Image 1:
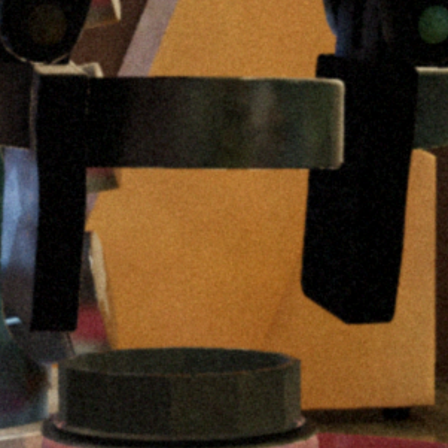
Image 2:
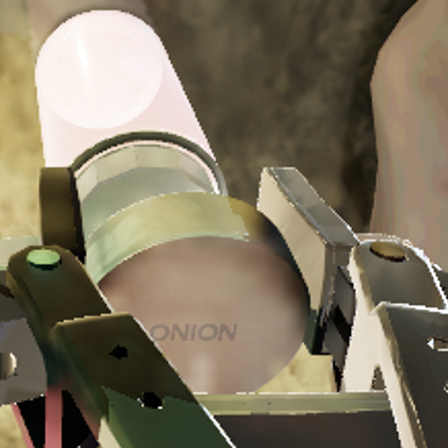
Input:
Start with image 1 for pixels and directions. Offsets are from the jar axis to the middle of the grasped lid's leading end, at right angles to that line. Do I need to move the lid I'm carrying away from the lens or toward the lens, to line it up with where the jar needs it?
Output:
I need to move it away from the lens.
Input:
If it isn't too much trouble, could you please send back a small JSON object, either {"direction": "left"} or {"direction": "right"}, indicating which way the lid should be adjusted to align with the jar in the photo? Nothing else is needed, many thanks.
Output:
{"direction": "left"}
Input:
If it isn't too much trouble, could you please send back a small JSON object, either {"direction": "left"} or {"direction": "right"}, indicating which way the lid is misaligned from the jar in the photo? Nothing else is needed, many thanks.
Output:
{"direction": "right"}
